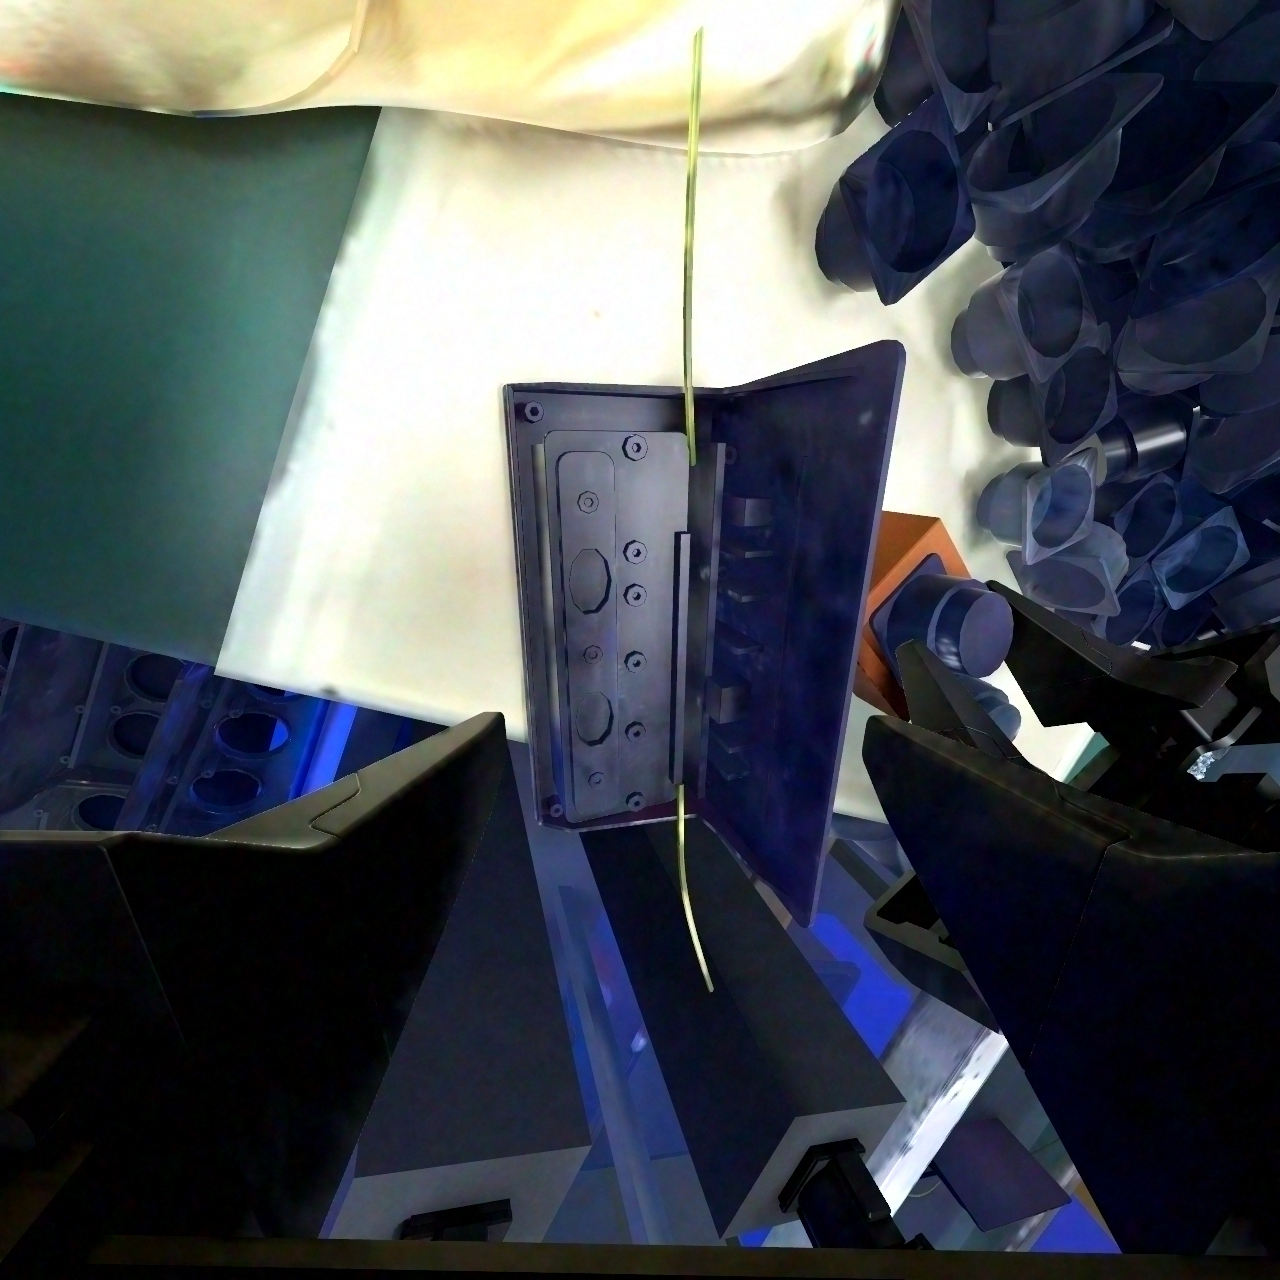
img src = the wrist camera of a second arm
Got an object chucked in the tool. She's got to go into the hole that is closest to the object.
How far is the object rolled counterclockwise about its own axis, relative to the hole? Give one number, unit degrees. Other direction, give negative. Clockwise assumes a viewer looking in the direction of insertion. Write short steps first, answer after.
Across its leading end, its midline runs from [885, 656] to [948, 588]
Matched to the hole, that would run from [887, 661] to [945, 583]
So it's rolled about 8° clockwise
Final answer: -8

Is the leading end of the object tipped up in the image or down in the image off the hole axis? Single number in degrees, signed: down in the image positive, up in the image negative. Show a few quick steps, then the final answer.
Leading end at [917, 622]
20 mm back along its center line: [963, 631]
If it were straight, that would be at [959, 637]
The difference has a component of 6.9 px up in the image
At about 2.67 px/mm, that's 6.9 / 2.67 = 2.6 mm
Its tail end leans asin(2.6 / 20) = 7° that way, so its leading end points down in the image
Final answer: 7

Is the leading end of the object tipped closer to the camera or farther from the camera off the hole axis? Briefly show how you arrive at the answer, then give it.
Leading end at [917, 622]
20 mm back along its center line: [963, 631]
If it were straight, that would be at [959, 637]
The difference has a component of 1.9 px farther from the camera
At about 1.72 px/mm, that's 1.9 / 1.72 = 1.1 mm
Its tail end leans asin(1.1 / 20) = 3° that way, so its leading end points closer to the camera
Final answer: closer

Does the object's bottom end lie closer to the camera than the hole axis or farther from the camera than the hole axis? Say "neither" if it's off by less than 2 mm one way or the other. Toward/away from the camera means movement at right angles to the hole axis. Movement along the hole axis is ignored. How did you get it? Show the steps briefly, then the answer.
Leading end at [917, 622], hole at [915, 625]
Gap along the axis ≈ 6.0 mm
Pushed straight in, it lands at [905, 618]
Its miss has a component of 11.8 px closer to the camera
Scale that way ≈ 1.63 px/mm
Offset = 11.8 / 1.63 = 7.2 mm
Final answer: closer

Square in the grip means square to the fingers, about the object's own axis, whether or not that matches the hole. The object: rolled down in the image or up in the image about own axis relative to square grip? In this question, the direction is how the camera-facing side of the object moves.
down
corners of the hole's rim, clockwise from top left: [930, 555], [967, 620], [901, 689], [858, 631]
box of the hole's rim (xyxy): [858, 555, 967, 689]
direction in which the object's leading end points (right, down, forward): [-0.42, -0.21, 0.88]
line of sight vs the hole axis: 51°
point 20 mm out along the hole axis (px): [955, 640]
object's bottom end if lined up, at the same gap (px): [926, 629]
